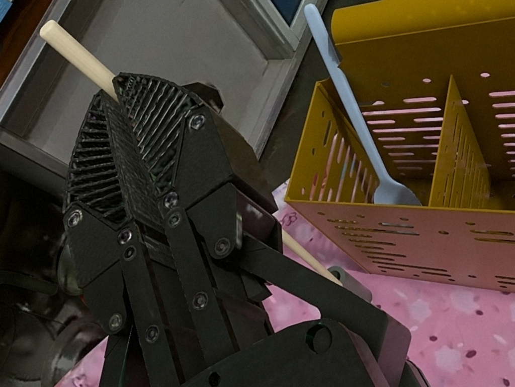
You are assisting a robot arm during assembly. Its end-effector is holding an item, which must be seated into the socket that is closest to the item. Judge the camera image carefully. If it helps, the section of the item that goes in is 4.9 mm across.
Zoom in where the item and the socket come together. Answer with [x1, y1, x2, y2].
[300, 240, 400, 340]
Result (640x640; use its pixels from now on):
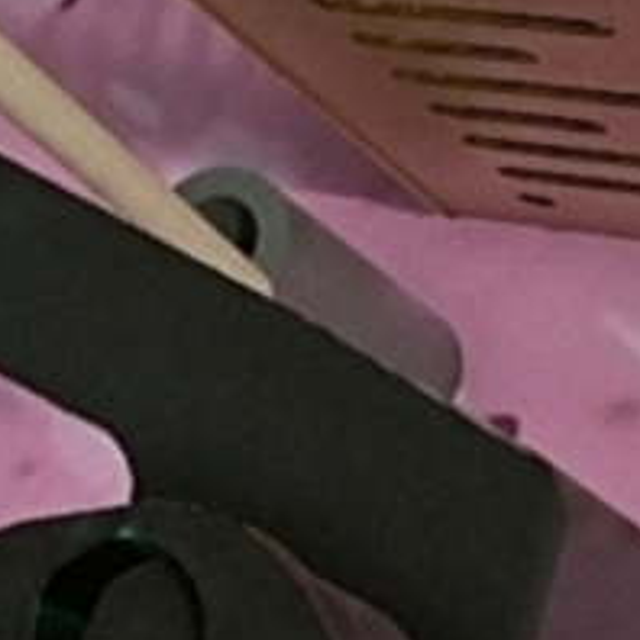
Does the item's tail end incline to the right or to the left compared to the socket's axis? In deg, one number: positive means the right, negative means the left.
-2
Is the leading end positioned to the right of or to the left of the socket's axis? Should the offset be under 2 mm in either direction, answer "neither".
Right
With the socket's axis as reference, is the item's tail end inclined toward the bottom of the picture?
No
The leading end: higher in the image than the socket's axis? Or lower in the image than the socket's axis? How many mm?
Lower, 7 mm
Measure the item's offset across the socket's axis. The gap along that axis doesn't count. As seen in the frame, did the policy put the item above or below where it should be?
Below
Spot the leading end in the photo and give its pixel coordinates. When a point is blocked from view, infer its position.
(255, 297)
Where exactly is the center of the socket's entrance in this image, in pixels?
(217, 237)
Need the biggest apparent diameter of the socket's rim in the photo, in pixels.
87 px
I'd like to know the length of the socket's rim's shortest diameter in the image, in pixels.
78 px
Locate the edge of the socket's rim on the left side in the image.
(177, 244)
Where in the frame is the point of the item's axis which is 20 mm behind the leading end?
(163, 216)
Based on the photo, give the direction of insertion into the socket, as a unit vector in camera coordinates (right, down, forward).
[0.51, 0.41, 0.75]
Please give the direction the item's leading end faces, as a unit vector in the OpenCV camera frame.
[0.55, 0.51, 0.67]
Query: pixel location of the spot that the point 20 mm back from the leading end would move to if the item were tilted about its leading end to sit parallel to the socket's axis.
(172, 239)
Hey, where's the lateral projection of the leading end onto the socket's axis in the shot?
(215, 236)
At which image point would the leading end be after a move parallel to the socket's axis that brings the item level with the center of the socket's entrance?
(257, 299)
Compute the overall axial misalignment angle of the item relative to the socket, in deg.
7 degrees
